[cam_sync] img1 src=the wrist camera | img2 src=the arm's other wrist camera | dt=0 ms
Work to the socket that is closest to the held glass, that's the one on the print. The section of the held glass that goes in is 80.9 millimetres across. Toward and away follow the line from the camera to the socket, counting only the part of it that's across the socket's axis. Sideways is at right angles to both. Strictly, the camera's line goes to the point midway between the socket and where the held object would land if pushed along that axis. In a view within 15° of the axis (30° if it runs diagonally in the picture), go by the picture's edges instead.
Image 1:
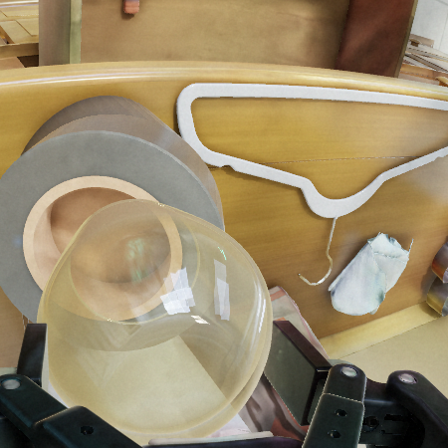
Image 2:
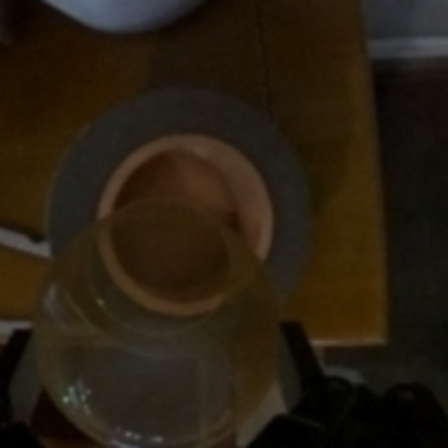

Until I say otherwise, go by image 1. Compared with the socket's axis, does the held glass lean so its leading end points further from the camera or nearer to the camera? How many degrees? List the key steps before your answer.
Leading end at (134, 264)
50 mm back along its center line: (149, 306)
If it were straight, that would be at (119, 320)
The difference has a component of 20.1 px nearer to the camera
At about 1.96 px/mm, that's 20.1 / 1.96 = 10.3 mm
Its back end leans asin(10.3 / 50) = 12° that way, so its leading end points further from the camera
Final answer: further, 12°
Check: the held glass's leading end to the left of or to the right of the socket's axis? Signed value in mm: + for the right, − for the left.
19.7
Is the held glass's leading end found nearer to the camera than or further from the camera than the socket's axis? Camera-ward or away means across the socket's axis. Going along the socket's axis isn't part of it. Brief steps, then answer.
Image 1: leading end at (134, 264), socket at (100, 254)
Image 2: leading end at (159, 268), socket at (188, 226)
Let g be the gap along the axis, d the offset away from image 1's camera, and s the offset to the right in image 1
s ≈ 19.7 mm
In image 1 it looks -1.9 mm out along the axis: 0.49 g + 0.87 d - 0.06 s = -1.9
In image 2 it looks 23.3 mm across the axis (down is positive): -0.99 d + 0.15 s = 23.3
Solving: g = 35.0 mm, d = -20.6 mm
Final answer: nearer
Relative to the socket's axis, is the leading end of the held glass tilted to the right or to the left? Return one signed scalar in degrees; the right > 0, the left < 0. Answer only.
-11
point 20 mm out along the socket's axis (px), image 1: (93, 270)
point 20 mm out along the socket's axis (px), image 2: (199, 230)
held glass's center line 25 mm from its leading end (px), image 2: (159, 288)
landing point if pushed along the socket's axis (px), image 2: (145, 257)
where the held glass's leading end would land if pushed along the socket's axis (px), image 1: (142, 235)
